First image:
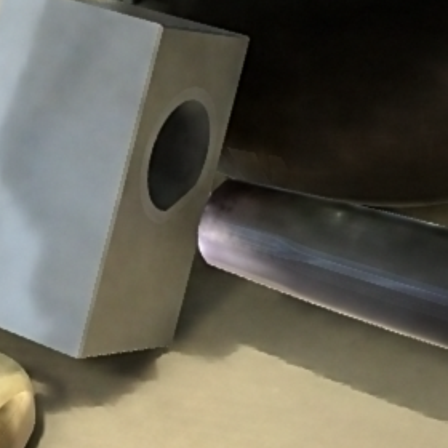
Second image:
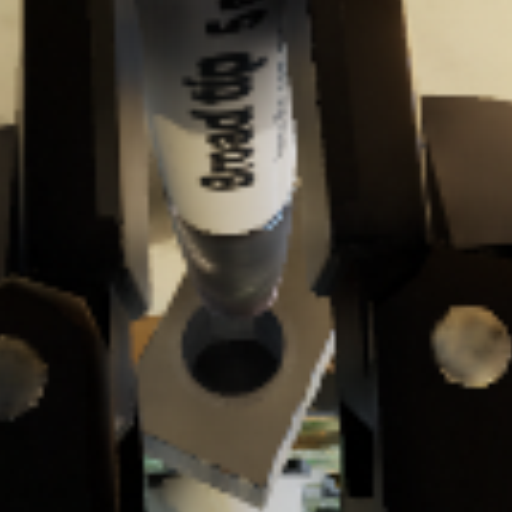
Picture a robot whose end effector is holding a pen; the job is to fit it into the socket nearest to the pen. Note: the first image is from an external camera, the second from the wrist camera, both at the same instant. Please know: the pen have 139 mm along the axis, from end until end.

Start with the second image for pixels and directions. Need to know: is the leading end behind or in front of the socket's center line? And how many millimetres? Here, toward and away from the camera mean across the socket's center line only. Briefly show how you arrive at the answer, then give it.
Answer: The second image: leading end at x=237, y=282, socket at x=233, y=344
The first image: leading end at x=219, y=220, socket at x=179, y=155
Let g be the gap along the axis, d the offset away from the second image's camera, and s the offset to the right in the second image
s ≈ 1.7 mm
In the second image it looks 11.5 mm out along the axis: 0.27 g + 0.96 d - 0.02 s = 11.5
In the first image it looks 10.0 mm out along the axis: 0.89 g + 0.28 d - 0.37 s = 10.0
Solving: g = 9.0 mm, d = 9.5 mm
Final answer: 9.5 mm behind

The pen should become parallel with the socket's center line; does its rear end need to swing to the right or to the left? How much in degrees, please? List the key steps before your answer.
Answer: Leading end at x=237, y=282
50 mm back along its center line: x=228, y=179
If it were straight, that would be at x=231, y=167
The difference has a component of 3.3 px to the left
At about 6.98 px/mm, that's 3.3 / 6.98 = 0.5 mm
Its rear end leans asin(0.5 / 50) = 1° that way, so its leading end points to the right
Final answer: 1° right

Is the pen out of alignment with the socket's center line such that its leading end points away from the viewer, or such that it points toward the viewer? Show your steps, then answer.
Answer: Leading end at x=237, y=282
50 mm back along its center line: x=228, y=179
If it were straight, that would be at x=231, y=167
The difference has a component of 11.7 px toward the viewer
At about 6.29 px/mm, that's 11.7 / 6.29 = 1.9 mm
Its rear end leans asin(1.9 / 50) = 2° that way, so its leading end points away from the viewer
Final answer: Away

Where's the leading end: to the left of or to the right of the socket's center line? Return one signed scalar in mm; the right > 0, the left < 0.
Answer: 1.7
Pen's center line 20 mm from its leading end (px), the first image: x=321, y=250
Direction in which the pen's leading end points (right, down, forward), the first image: [-0.78, -0.22, 0.59]
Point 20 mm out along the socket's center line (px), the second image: x=230, y=313
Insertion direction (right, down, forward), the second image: [0.00, 0.42, 0.91]
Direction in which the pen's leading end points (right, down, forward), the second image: [0.01, 0.39, 0.92]
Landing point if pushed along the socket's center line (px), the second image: x=238, y=297
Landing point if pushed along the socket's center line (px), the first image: x=175, y=205

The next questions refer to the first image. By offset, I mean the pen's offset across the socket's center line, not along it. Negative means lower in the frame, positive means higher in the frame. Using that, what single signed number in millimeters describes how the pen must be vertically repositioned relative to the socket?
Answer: +8.6 mm

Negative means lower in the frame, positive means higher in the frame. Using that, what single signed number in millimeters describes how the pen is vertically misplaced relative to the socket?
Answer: -8.6 mm
